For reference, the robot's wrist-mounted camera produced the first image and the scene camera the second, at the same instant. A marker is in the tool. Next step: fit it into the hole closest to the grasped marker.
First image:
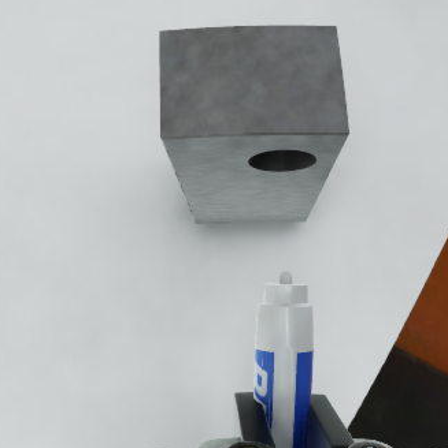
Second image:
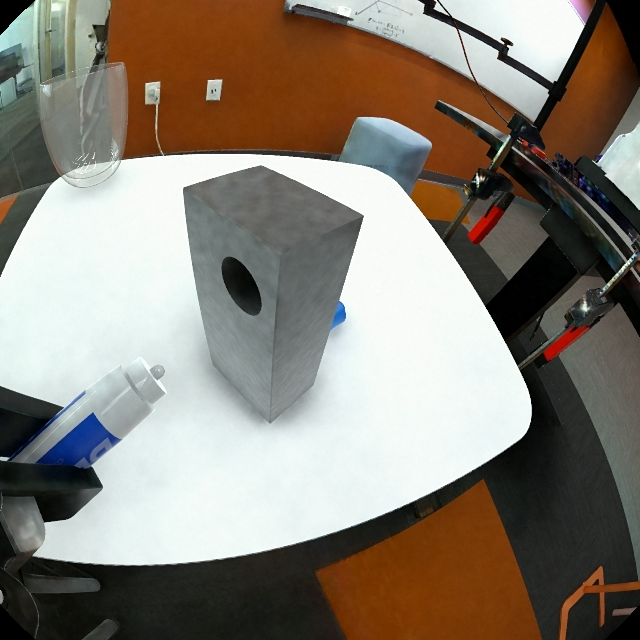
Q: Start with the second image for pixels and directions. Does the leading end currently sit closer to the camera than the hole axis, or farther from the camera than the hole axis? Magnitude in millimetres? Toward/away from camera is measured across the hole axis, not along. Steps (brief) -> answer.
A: The second image: leading end at (163, 367), hole at (240, 286)
The first image: leading end at (286, 271), hole at (282, 161)
Let g be the gap along the axis, d the offset away from the second image's camera, and s the offset downward in the second image
s ≈ 7.5 mm
In the second image it looks 29.7 mm out along the axis: 0.9 g + 0.43 d - 0.02 s = 29.7
In the first image it looks -0.5 mm across the axis (right is positive): -0.68 d + 0.74 s = -0.5
Solving: g = 28.9 mm, d = 8.9 mm
Answer: Farther, 8.9 mm
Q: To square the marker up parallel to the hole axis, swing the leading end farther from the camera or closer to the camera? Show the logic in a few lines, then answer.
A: If it were straight, the marker would be seen about 85° from end-on
It's seen about 93° from end-on
Its rear end leans 93 - 85 = 8° farther from the camera, so its leading end points closer to the camera
Answer: Farther
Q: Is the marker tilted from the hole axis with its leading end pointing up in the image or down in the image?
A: Up
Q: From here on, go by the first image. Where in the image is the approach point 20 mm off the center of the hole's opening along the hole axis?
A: (286, 232)
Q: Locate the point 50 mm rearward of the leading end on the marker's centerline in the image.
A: (280, 440)
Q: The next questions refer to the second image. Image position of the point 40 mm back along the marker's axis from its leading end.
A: (64, 448)
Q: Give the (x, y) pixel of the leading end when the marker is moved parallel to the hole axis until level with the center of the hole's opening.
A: (242, 315)
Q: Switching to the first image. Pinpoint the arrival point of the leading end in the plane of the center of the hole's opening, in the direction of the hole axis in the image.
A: (281, 174)
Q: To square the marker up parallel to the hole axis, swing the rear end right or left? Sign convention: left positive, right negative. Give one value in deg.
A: -3
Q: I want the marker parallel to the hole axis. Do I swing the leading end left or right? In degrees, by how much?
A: Left, 3°
